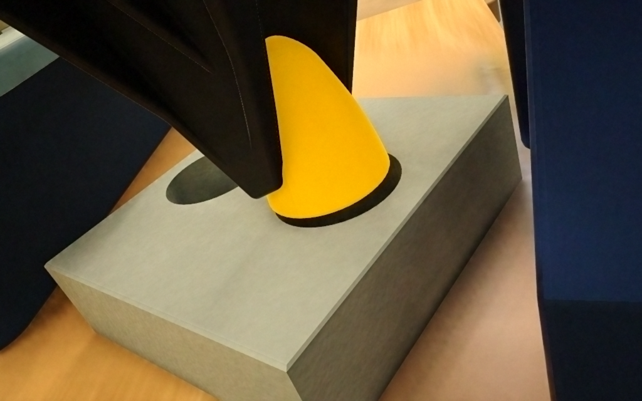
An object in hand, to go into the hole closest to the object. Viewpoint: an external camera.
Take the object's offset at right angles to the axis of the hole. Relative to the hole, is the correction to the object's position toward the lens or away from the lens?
Toward the lens
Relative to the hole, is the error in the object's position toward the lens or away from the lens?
Away from the lens
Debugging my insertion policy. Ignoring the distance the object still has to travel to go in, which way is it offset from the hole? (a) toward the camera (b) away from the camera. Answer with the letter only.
b
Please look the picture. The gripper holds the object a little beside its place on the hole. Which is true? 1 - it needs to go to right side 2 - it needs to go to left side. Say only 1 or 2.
1
